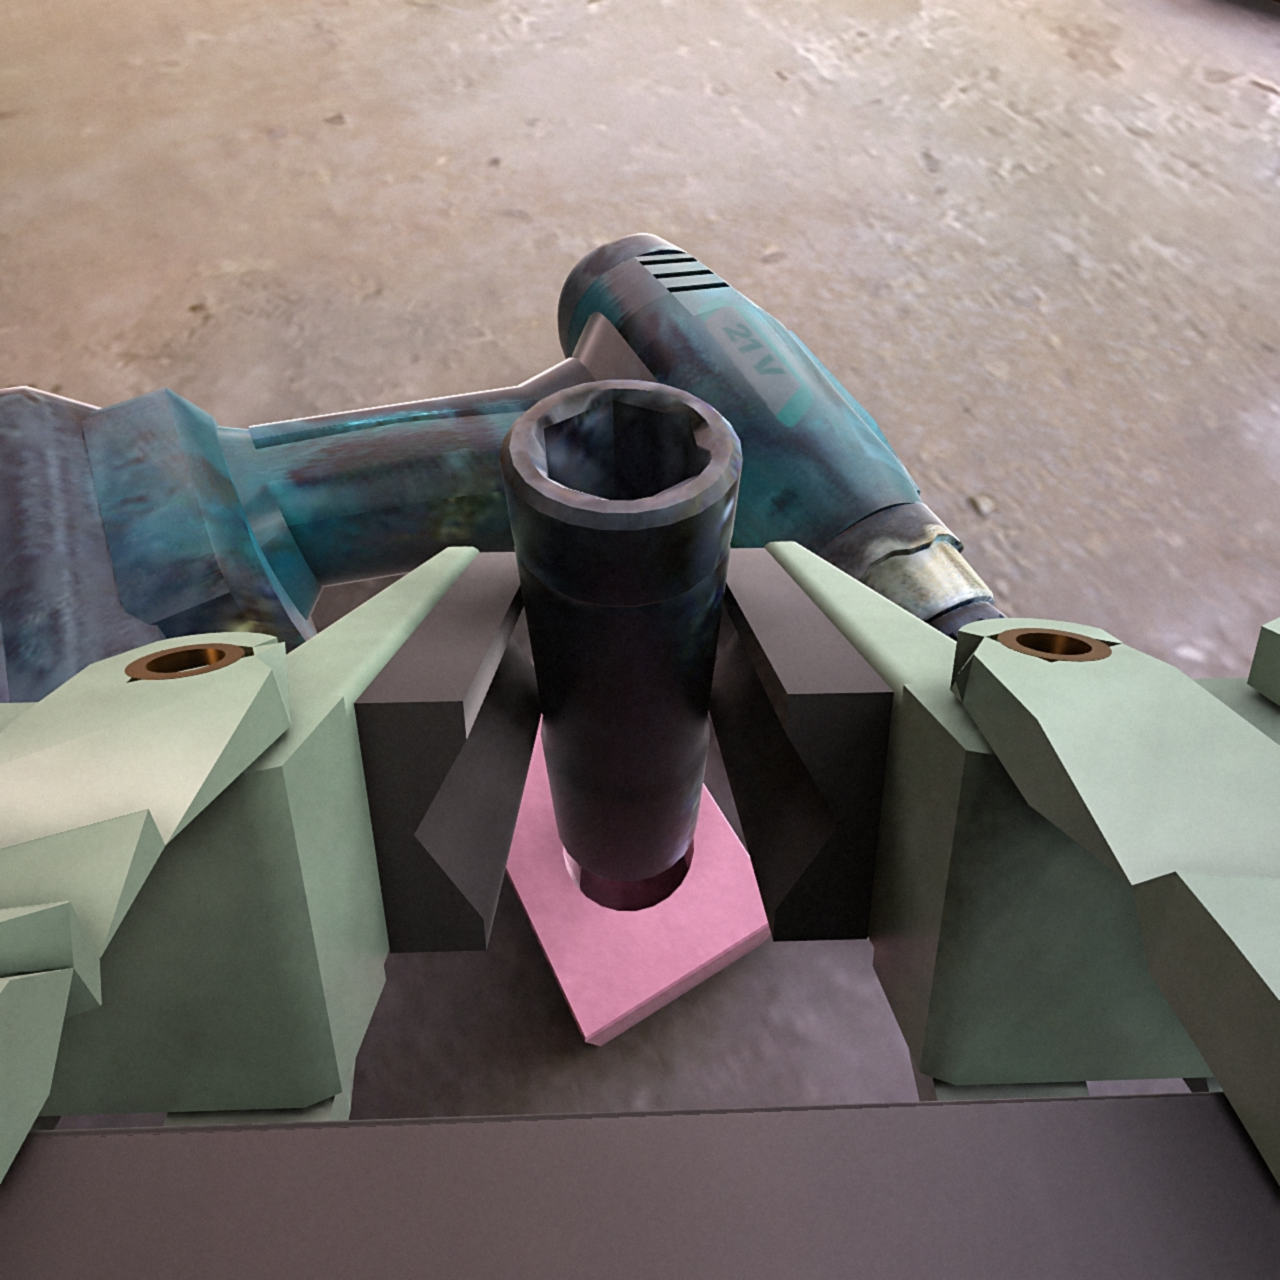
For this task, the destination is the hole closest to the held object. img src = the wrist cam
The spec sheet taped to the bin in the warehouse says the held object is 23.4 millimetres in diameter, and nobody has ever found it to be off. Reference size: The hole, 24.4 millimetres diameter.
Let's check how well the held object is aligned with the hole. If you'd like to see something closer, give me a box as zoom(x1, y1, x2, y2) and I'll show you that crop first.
zoom(250, 360, 990, 1100)
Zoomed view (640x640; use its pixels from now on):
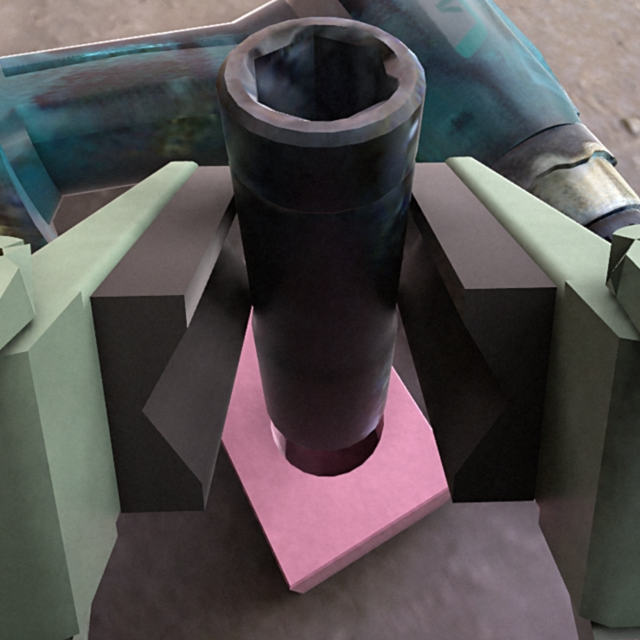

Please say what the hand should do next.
Tilt the held object's upper end 10° down in the image, pivoting on its bottom. Then guide it straight in.

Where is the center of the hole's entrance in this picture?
(327, 417)

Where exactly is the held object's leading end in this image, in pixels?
(325, 395)

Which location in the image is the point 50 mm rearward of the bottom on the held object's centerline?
(323, 224)

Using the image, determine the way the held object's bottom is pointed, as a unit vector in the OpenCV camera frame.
[-0.01, 0.64, 0.77]

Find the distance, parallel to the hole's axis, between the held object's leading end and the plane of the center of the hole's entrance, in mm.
Unclear from nearly end-on: roughly 12 to 28 mm. A side view would help.

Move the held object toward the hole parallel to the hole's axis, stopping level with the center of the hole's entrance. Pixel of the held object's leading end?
(329, 417)
